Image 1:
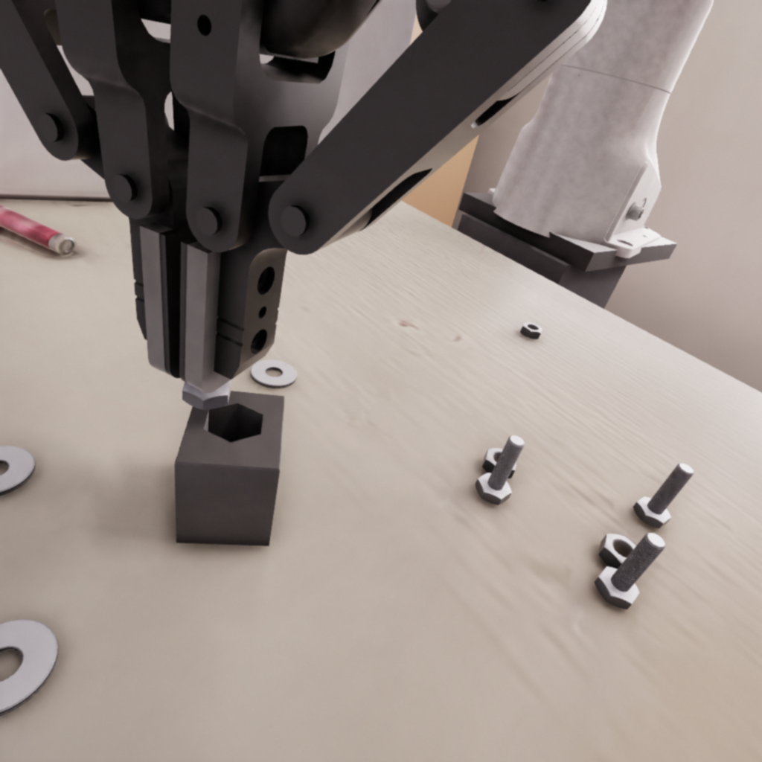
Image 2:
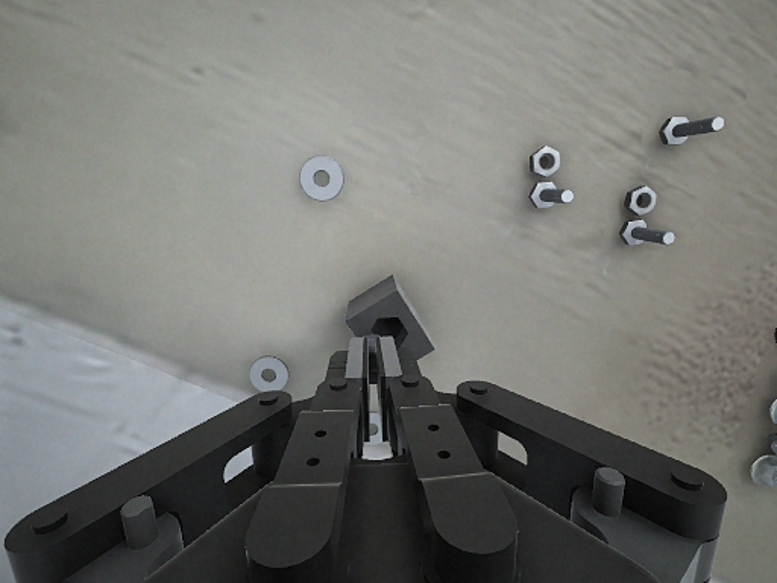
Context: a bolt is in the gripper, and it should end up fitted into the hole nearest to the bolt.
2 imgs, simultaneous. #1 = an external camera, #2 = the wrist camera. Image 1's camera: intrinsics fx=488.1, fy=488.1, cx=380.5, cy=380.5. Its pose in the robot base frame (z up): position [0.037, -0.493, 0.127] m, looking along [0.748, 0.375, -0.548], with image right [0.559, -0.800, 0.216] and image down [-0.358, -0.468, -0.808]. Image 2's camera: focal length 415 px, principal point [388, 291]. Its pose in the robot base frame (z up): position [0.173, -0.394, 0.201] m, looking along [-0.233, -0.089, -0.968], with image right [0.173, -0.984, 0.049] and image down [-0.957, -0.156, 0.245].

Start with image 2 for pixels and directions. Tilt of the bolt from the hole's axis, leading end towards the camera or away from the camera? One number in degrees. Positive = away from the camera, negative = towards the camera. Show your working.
If it were straight, the bolt would be seen about 22° from end-on
It's seen about 23° from end-on
Its rear end leans 23 - 22 = 1° away from the camera, so its leading end points towards the camera
Final answer: -1

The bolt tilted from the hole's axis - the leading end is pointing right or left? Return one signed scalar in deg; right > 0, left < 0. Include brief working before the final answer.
Leading end at [371, 348]
20 mm back along its center line: [372, 369]
If it were straight, that would be at [372, 368]
The difference has a component of 0.5 px right
At about 2.73 px/mm, that's 0.5 / 2.73 = 0.2 mm
Its rear end leans asin(0.2 / 20) = 1° that way, so its leading end points left
Final answer: -1

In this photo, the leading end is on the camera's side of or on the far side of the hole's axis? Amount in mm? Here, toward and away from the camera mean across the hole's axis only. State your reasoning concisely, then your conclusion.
Image 2: leading end at [371, 348], hole at [388, 334]
Image 1: leading end at [207, 395], hole at [234, 421]
Let g be the gap along the axis, d the offset away from image 2's camera, and s the offset to the right in image 2
s ≈ -7.3 mm
In image 2 it looks 4.7 mm out along the axis: 0.35 g + 0.94 d + 0.06 s = 4.7
In image 1 it looks 6.8 mm out along the axis: 0.76 g - 0.55 d - 0.35 s = 6.8
Solving: g = 7.5 mm, d = 2.7 mm
Final answer: Far side, 2.7 mm
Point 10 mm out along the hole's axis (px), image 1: [236, 393]
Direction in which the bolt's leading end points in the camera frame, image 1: [-0.22, 0.80, 0.57]
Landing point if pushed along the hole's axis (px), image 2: [371, 341]
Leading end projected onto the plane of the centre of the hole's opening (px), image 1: [206, 416]
